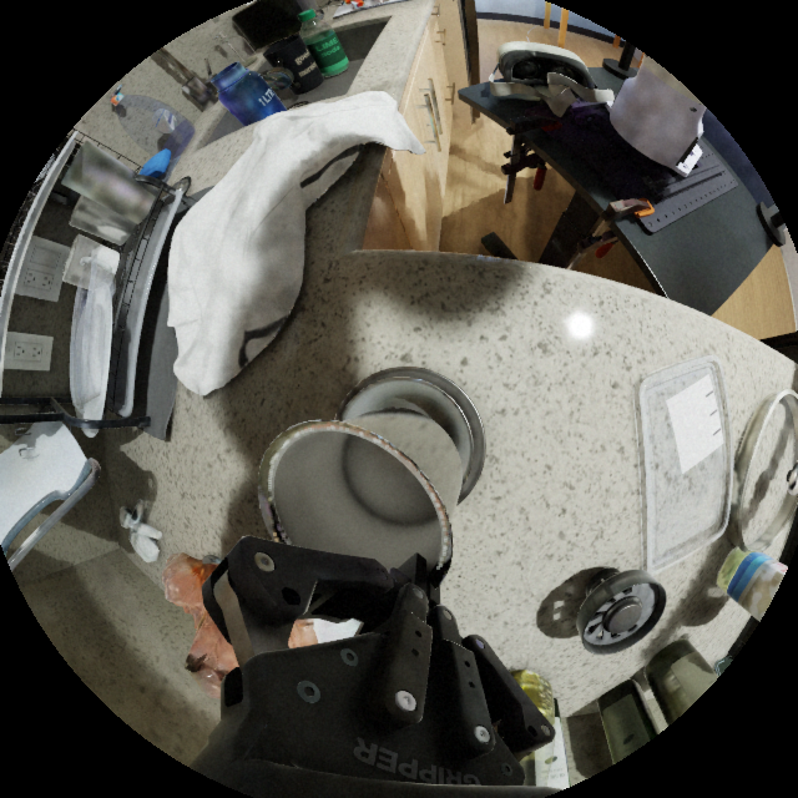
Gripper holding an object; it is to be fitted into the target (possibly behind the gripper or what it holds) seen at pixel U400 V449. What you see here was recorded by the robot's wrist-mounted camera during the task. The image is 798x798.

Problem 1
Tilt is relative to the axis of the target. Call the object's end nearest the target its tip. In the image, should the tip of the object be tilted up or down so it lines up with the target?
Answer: down

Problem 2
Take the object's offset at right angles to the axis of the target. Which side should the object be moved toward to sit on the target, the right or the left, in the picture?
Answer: left

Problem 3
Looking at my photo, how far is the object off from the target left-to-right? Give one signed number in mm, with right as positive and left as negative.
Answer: +4 mm

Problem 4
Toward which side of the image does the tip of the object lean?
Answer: Right

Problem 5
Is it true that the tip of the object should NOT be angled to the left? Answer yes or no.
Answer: no

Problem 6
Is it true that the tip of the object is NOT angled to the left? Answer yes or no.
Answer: yes

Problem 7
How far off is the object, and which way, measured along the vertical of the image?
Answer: 10 mm toward the bottom

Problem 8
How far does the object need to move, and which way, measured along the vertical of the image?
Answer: 10 mm toward the top
